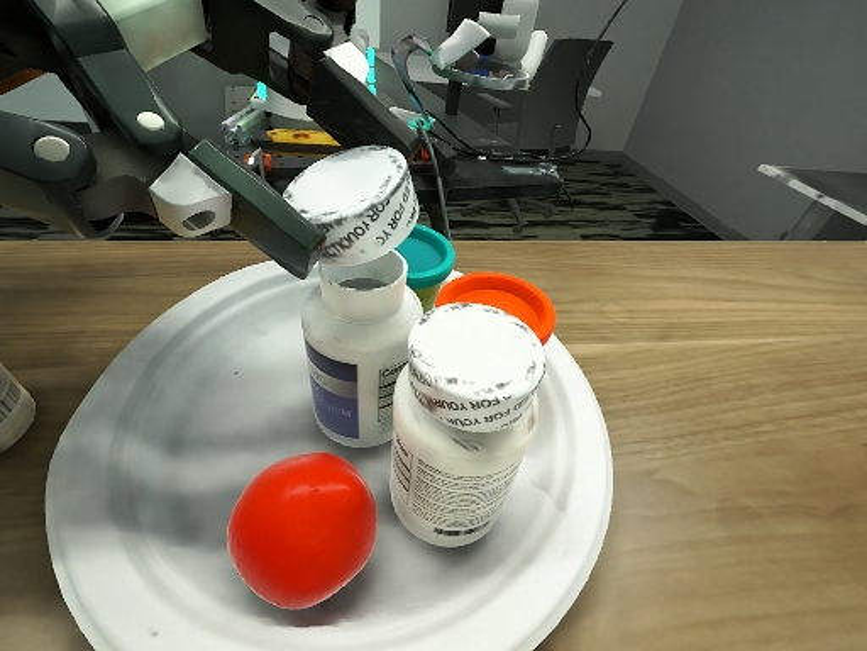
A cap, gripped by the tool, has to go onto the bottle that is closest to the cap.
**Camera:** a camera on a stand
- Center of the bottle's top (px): [363, 264]
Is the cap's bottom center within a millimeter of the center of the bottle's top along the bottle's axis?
No
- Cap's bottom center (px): [363, 227]
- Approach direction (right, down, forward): [-0.11, 0.74, 0.66]
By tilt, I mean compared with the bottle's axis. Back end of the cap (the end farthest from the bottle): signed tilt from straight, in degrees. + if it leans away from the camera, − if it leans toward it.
-6°
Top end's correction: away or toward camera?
away
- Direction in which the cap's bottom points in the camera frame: [0.24, 0.62, 0.75]
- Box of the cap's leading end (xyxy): [308, 192, 419, 268]
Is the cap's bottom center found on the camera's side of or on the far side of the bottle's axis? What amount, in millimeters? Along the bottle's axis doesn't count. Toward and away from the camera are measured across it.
Camera's side, 0.1 mm
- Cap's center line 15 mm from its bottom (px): [344, 187]
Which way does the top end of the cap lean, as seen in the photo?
Left
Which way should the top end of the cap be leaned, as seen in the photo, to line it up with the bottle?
Right
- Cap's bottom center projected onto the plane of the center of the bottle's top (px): [363, 264]
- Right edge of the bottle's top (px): [407, 265]
